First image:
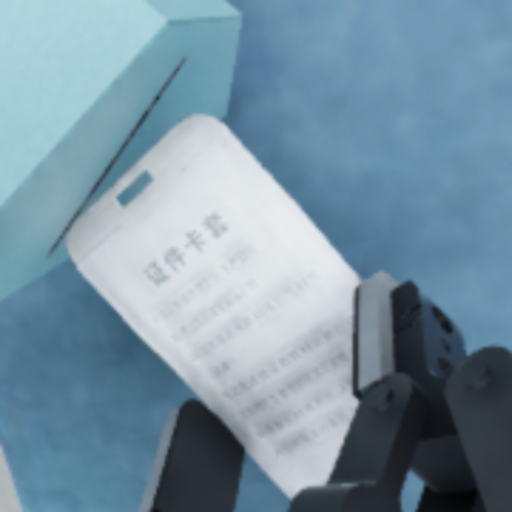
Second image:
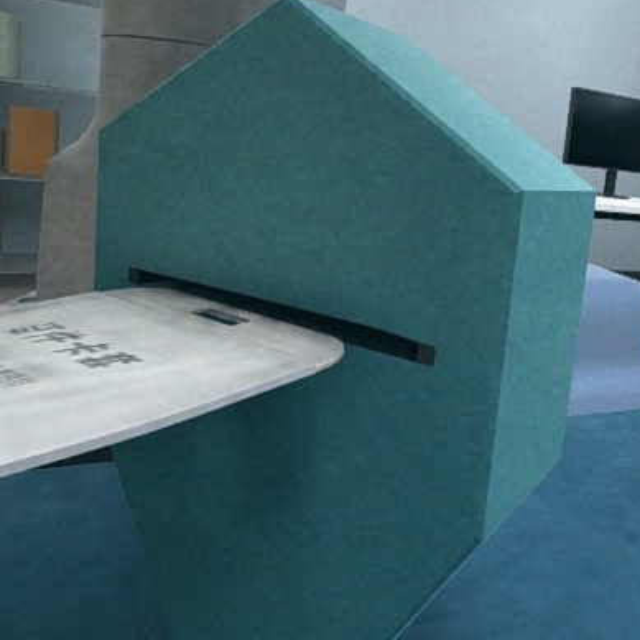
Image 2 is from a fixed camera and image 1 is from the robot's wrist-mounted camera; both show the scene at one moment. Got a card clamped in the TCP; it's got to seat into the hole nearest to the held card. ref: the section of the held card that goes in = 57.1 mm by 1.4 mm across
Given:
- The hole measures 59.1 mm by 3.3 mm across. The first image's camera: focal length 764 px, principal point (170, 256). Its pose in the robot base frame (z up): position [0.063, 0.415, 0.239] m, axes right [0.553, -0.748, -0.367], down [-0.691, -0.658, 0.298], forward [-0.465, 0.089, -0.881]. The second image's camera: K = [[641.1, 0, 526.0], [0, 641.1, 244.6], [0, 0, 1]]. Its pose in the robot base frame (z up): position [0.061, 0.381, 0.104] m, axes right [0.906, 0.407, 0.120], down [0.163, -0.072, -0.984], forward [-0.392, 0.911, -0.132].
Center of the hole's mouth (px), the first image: (110, 166)
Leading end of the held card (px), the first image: (121, 176)
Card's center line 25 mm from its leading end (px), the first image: (191, 252)
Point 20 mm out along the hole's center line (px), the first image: (171, 220)
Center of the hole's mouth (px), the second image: (262, 309)
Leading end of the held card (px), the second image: (244, 312)
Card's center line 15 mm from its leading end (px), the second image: (142, 335)
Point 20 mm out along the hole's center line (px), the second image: (143, 334)
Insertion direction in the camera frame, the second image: [0.41, -0.07, 0.91]
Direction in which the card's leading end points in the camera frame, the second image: [0.56, -0.13, 0.82]
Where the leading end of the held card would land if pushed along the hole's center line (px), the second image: (263, 308)
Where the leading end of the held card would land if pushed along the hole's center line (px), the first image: (110, 166)
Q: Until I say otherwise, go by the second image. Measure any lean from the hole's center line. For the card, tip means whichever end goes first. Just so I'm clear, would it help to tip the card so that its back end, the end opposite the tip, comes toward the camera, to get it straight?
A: Yes
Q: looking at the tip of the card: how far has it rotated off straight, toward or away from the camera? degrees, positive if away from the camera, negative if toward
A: -11°
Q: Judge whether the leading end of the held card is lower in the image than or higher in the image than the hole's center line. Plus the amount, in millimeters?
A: 0 mm
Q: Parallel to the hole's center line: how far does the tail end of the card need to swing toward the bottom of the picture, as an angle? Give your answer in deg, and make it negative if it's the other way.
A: -1
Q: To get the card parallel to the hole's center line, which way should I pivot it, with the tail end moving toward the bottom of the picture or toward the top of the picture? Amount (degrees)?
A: Up, 1°
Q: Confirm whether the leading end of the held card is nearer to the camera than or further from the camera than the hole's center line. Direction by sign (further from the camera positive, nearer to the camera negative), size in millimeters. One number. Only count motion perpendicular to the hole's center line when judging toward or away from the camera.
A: 0
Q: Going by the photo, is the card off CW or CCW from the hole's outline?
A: It's off 4° CCW.
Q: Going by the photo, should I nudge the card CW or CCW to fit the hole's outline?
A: Nudge it 4° CW.
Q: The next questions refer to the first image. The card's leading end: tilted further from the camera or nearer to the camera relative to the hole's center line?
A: Nearer
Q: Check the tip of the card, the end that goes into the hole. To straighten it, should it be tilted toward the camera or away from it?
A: Away from it
